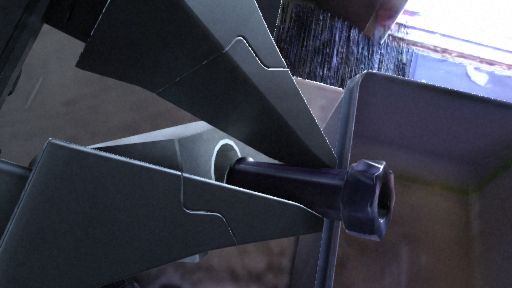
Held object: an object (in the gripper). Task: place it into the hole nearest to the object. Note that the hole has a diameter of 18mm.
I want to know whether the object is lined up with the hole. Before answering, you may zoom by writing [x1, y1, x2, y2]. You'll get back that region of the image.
[180, 40, 420, 280]
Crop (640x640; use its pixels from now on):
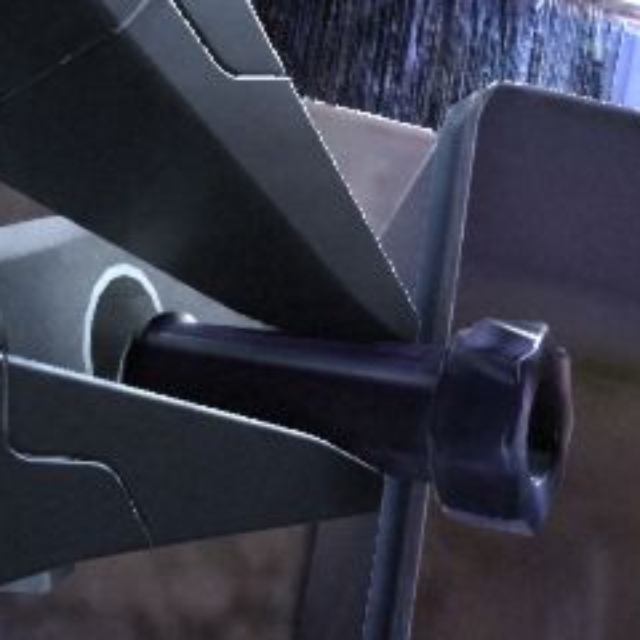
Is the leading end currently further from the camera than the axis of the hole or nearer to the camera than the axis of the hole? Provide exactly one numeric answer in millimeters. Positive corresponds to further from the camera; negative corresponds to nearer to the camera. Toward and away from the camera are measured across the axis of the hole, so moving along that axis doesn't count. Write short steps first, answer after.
Leading end at (159, 375), hole at (129, 350)
Gap along the axis ≈ 2.9 mm
Pushed straight in, it lands at (138, 376)
Its miss has a component of 7.4 px further from the camera
Scale that way ≈ 4.02 px/mm
Offset = 7.4 / 4.02 = 1.8 mm
=> 1.8
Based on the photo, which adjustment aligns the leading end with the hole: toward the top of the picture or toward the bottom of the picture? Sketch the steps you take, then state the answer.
Leading end at (159, 375), hole at (129, 350)
Gap along the axis ≈ 2.9 mm
Pushed straight in, it lands at (138, 376)
Its miss has a component of 27.0 px toward the bottom of the picture
Scale that way ≈ 8.29 px/mm
Offset = 27.0 / 8.29 = 3.3 mm
=> up
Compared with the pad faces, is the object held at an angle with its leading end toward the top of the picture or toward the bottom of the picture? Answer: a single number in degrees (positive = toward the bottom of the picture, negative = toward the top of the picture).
0
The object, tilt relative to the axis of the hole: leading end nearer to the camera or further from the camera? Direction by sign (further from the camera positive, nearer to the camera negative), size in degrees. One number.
12
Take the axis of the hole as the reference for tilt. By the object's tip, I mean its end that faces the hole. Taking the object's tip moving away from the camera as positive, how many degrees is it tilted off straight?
12°
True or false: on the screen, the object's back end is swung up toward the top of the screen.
False
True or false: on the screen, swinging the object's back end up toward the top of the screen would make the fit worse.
False
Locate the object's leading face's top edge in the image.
(163, 309)
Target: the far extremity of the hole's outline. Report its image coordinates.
(164, 349)
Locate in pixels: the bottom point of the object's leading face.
(155, 441)
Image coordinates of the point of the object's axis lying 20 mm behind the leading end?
(302, 396)
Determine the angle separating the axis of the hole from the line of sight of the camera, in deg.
61
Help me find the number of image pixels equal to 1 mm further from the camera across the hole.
4.1
